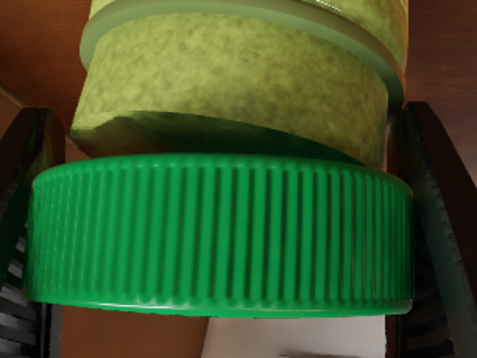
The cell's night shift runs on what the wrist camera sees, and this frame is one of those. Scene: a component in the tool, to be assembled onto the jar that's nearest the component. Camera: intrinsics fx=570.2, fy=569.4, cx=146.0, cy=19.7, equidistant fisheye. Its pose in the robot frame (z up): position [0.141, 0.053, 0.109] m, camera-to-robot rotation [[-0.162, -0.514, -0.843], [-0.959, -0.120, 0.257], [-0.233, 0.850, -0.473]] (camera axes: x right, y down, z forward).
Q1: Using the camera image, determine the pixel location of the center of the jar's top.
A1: (221, 173)

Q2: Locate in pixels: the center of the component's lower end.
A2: (221, 205)

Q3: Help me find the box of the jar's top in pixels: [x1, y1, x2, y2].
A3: [68, 111, 382, 212]

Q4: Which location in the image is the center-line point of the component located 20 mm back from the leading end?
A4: (216, 316)

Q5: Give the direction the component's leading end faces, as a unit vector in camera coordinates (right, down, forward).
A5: [0.08, -0.87, 0.49]

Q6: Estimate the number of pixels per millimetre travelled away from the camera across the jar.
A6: 1.3

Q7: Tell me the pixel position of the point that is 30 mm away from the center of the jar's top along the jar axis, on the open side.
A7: (187, 328)

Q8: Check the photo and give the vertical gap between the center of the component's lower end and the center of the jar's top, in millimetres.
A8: 7.0 mm

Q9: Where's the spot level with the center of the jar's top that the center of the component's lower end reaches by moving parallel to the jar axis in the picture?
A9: (229, 169)

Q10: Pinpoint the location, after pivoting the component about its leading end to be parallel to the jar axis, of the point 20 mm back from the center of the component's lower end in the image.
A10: (197, 314)

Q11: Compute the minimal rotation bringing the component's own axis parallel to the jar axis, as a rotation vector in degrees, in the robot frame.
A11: [-9, 1, 0]

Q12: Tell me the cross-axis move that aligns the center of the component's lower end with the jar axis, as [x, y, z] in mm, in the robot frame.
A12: [-4.2, 1.5, 0.0]

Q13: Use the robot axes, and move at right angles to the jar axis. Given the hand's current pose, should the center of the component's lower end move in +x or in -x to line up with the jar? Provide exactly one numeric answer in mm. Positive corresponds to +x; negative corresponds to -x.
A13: -4.2

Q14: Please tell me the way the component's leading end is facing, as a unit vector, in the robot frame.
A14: [0.02, 0.15, -0.99]

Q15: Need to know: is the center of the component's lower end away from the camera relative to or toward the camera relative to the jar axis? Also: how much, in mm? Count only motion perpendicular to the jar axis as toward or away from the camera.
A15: toward, 4.3 mm

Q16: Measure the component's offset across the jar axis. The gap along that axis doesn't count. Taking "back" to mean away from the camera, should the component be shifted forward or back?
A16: back

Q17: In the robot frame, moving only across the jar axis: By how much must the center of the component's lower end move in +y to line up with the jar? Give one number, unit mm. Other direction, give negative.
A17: +1.5

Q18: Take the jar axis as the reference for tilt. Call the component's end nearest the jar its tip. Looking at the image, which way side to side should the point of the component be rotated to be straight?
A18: Right

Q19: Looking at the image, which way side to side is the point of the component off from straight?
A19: Left
